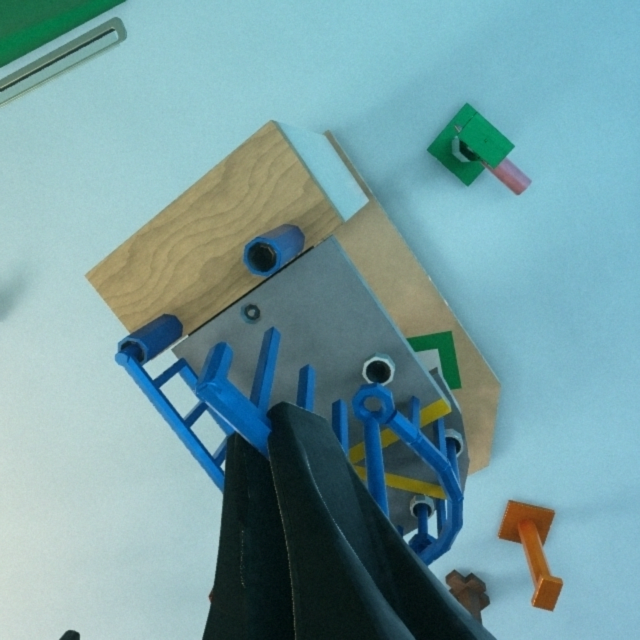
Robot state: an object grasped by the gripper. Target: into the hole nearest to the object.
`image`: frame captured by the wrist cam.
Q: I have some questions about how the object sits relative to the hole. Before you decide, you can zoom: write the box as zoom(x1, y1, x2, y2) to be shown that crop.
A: zoom(310, 370, 430, 490)
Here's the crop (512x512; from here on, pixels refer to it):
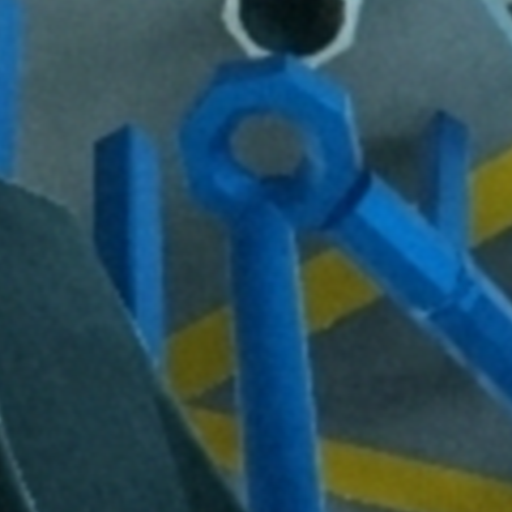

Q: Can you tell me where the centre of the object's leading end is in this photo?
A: (257, 208)

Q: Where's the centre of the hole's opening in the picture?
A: (265, 157)

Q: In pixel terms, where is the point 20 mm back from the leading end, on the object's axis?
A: (272, 372)

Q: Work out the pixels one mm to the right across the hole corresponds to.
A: 11.0

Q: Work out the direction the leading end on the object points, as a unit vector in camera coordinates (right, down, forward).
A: [0.02, -0.50, 0.87]

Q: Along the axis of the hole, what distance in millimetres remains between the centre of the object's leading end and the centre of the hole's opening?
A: 7 mm

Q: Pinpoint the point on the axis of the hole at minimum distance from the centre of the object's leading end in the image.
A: (259, 192)

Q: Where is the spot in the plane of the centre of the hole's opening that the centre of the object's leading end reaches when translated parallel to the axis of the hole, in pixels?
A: (263, 173)

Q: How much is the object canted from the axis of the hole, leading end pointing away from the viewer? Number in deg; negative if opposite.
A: -12

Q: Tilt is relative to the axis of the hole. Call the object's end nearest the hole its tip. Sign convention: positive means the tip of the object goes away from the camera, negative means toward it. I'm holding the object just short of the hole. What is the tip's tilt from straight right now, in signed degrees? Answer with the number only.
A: -12

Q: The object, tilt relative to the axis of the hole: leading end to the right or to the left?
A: left

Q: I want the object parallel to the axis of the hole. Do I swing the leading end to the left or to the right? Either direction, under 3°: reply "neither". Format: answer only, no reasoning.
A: right
